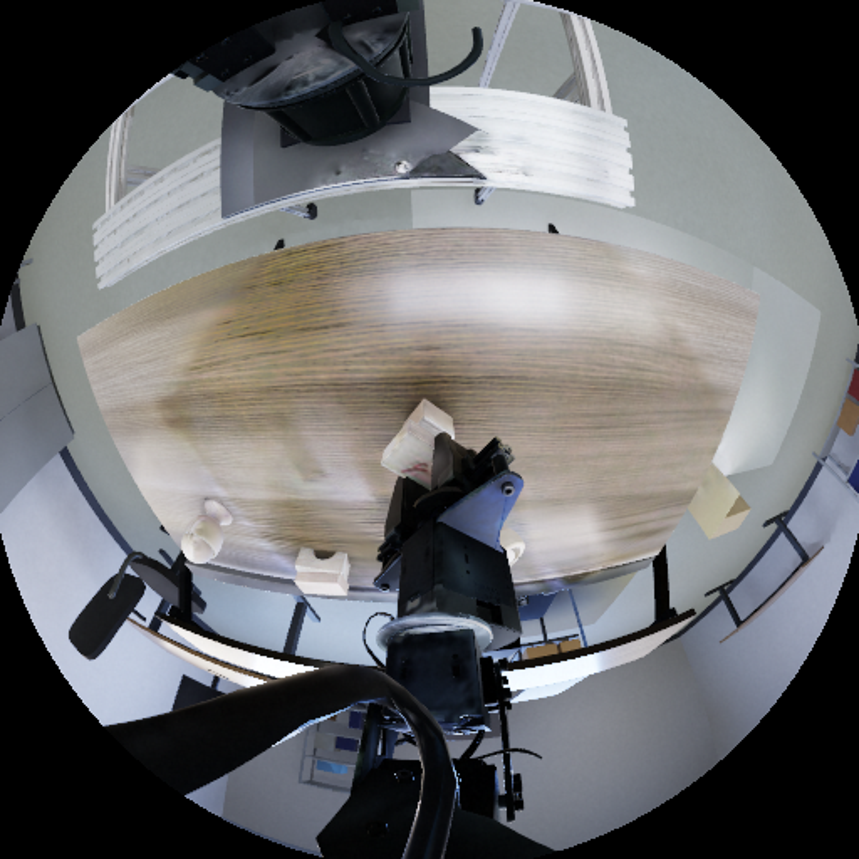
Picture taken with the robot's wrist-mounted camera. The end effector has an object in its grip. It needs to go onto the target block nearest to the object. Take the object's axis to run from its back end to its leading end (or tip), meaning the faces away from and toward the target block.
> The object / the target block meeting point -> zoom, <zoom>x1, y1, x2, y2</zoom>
<zoom>340, 370, 510, 540</zoom>
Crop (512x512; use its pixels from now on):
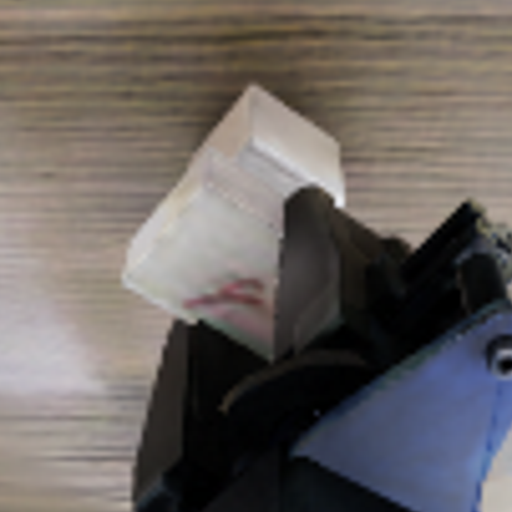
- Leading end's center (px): [283, 268]
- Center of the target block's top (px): [262, 211]
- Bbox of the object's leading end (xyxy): [129, 144, 431, 371]
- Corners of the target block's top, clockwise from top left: [250, 136], [348, 201], [274, 279], [178, 221]
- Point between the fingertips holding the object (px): [283, 283]
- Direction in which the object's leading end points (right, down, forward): [-0.01, -0.49, 0.87]
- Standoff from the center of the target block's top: 0.0251 m
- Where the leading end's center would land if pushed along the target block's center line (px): [282, 204]

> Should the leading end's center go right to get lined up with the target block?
No

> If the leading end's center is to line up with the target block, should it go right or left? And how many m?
0.0047 m left

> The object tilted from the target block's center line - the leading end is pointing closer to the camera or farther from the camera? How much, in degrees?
1° farther
